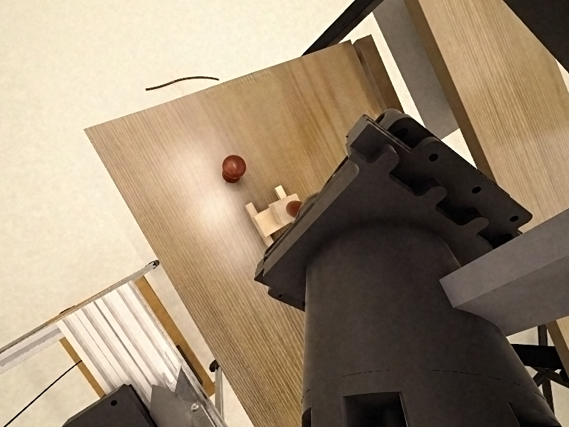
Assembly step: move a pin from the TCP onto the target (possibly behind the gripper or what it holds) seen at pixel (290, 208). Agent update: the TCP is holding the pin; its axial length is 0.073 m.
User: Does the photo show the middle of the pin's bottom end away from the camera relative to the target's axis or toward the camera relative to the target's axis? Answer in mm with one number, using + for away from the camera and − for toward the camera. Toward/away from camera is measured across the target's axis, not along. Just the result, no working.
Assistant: 0.3
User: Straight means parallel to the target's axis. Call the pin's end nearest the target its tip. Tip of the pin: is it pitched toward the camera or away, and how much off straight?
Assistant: Away, 5°
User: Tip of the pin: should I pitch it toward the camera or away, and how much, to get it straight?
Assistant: Toward, 5°
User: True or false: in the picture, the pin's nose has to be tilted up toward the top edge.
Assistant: False
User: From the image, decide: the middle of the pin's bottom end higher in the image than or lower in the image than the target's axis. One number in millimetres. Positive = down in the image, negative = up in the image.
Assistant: -0.1
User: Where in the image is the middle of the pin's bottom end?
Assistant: (292, 208)
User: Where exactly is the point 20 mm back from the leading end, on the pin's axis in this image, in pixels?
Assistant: (297, 210)
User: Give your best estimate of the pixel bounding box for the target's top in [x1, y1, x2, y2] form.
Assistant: [273, 192, 306, 225]
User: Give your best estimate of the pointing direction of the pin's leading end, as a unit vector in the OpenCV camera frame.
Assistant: [-0.22, -0.11, 0.97]
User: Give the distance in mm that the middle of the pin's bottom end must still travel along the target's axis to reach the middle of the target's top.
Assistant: Unclear at this size: about 3 to 30 mm. A closer look would help.
